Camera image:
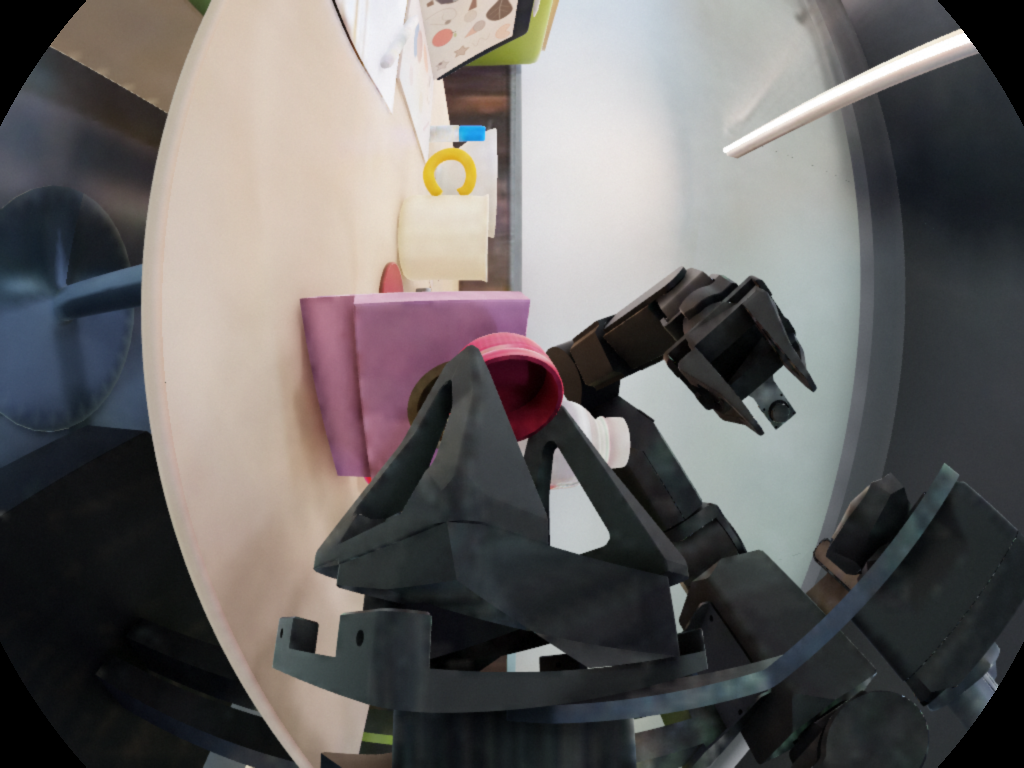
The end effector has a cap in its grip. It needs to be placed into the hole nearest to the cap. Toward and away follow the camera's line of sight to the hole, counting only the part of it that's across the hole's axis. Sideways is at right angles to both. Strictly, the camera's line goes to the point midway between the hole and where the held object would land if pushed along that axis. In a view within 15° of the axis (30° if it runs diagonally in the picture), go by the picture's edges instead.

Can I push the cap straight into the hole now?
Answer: Not yet. Tilt the cap's back end 9° right and 5° to the near side, pivoting on its leading end. Shift the cap 20.7 mm left and 24.1 mm to the far side. Then slide it straight in.
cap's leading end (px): (498, 374)
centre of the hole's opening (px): (460, 407)
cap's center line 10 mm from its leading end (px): (503, 390)
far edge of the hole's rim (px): (478, 437)
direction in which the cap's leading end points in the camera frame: [-0.21, -0.60, 0.78]
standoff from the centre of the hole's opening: 27.6 mm
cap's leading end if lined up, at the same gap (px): (475, 441)
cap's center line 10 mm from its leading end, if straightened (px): (506, 387)
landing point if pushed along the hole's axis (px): (480, 347)
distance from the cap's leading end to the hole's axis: 31.8 mm
